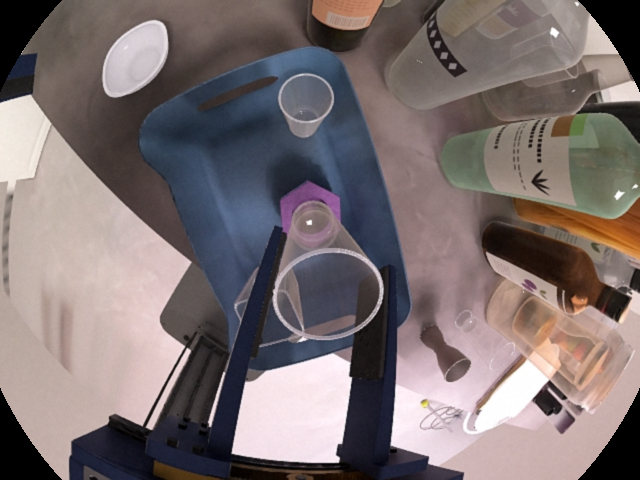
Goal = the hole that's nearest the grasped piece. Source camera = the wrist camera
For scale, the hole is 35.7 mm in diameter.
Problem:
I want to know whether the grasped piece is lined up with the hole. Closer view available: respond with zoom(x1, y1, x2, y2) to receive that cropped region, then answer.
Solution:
zoom(240, 190, 380, 330)
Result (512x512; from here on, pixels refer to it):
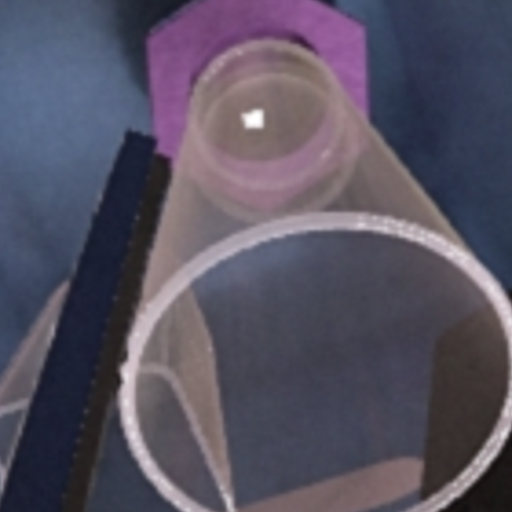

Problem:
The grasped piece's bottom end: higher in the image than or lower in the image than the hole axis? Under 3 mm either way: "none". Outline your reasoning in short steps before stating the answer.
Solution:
Leading end at x=267, y=114, hole at x=259, y=93
Gap along the axis ≈ 32.4 mm
Pushed straight in, it lands at x=259, y=92
Its miss has a component of 0.8 px toward the top of the picture
Scale that way ≈ 3.91 px/mm
Offset = 0.8 / 3.91 = 0.2 mm
So: none

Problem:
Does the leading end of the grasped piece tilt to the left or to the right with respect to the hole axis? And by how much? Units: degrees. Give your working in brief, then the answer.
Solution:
Leading end at x=267, y=114
50 mm back along its center line: x=286, y=206
If it were straight, that would be at x=285, y=169
The difference has a component of 0.8 px to the right
At about 6.13 px/mm, that's 0.8 / 6.13 = 0.1 mm
Its rear end leans asin(0.1 / 50) = 0° that way
So: 0°

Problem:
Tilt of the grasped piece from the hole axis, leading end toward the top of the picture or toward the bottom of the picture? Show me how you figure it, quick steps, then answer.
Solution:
Leading end at x=267, y=114
50 mm back along its center line: x=286, y=206
If it were straight, that would be at x=285, y=169
The difference has a component of 37.5 px toward the bottom of the picture
At about 5.94 px/mm, that's 37.5 / 5.94 = 6.3 mm
Its rear end leans asin(6.3 / 50) = 7° that way, so its leading end points toward the top of the picture
So: up

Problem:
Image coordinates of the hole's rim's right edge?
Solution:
x=329, y=92

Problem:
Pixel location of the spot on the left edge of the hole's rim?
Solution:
x=188, y=94

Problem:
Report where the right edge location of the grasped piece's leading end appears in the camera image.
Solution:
x=344, y=113

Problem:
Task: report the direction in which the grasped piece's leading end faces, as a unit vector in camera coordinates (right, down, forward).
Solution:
[-0.09, -0.37, 0.92]

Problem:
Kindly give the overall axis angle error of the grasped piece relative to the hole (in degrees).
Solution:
7°
